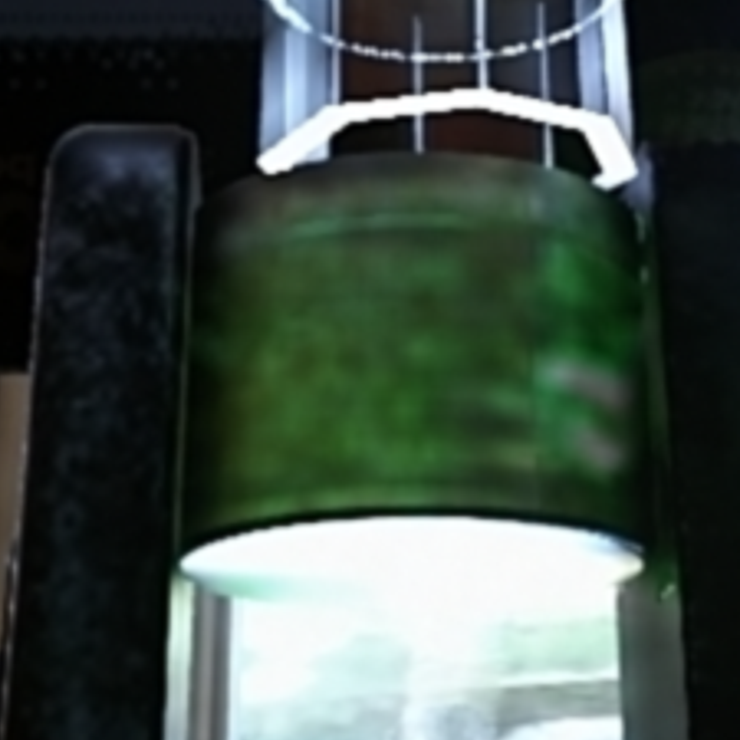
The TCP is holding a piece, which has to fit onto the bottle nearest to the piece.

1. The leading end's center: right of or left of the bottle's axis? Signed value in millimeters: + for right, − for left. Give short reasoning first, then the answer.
Leading end at [411, 235], bottle at [450, 167]
Gap along the axis ≈ 2.1 mm
Pushed straight on, it lands at [411, 199]
Its miss has a component of 39.7 px left
Scale that way ≈ 17.92 px/mm
Offset = 39.7 / 17.92 = 2.2 mm
Answer: -2.2
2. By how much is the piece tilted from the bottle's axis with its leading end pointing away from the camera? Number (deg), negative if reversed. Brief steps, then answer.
If it were straight, the piece would be seen about 70° from end-on
It's seen about 71° from end-on
Its tail end leans 71 - 70 = 1° away from the camera, so its leading end points towards the camera
Answer: -1
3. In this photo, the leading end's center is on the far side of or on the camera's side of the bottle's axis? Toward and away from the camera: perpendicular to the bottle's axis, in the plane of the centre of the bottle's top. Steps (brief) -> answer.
Leading end at [411, 235], bottle at [450, 167]
Gap along the axis ≈ 2.1 mm
Pushed straight on, it lands at [411, 199]
Its miss has a component of 30.7 px away from the camera
Scale that way ≈ 6.57 px/mm
Offset = 30.7 / 6.57 = 4.7 mm
Answer: far side
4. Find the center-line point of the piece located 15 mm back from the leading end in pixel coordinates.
[413, 514]
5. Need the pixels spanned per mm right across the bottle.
18.2
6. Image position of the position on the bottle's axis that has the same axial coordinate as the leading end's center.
[451, 204]
